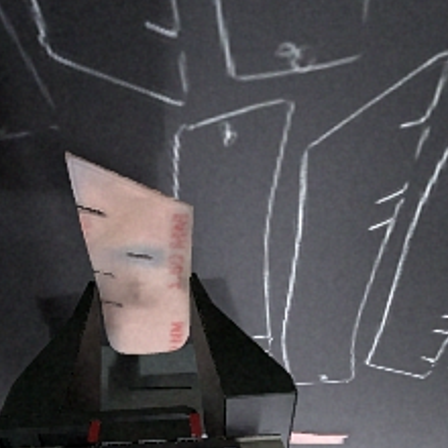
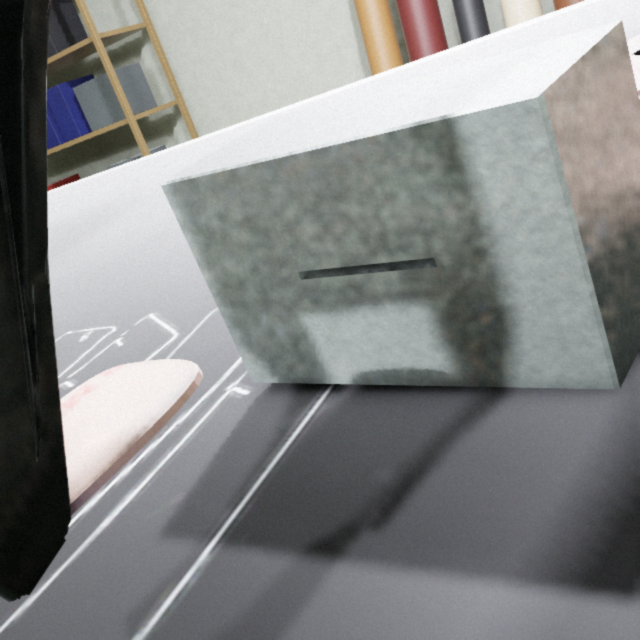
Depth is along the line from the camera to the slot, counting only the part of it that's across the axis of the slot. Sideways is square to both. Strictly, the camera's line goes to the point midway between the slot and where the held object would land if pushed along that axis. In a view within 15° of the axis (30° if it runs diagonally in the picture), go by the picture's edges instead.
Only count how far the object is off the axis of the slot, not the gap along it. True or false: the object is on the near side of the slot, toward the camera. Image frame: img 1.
True

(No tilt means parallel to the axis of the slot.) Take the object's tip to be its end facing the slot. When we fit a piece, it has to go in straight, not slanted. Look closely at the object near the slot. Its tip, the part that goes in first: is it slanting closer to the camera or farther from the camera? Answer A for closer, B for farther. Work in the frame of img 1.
A

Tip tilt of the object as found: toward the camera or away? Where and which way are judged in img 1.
As found, the tip is tilted 5° toward the camera.

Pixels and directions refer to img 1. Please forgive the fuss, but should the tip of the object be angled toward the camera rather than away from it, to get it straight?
No

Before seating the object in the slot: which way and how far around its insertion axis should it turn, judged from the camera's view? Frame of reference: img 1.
clockwise 4°

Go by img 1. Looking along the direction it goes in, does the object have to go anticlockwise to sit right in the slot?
No

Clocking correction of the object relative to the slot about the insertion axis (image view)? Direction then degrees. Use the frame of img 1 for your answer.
CW 4 deg
